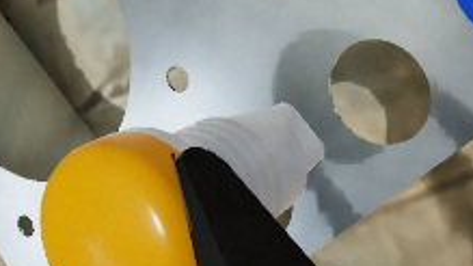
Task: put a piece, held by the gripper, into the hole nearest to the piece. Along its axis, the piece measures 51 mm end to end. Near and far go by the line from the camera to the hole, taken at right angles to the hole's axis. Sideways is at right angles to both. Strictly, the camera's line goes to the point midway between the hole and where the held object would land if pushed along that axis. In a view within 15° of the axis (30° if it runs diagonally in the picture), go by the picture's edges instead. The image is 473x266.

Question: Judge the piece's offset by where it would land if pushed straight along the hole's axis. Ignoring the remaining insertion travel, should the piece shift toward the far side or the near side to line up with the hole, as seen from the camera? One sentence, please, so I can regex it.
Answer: It should shift toward the near side.
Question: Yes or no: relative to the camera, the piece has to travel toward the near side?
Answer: Yes
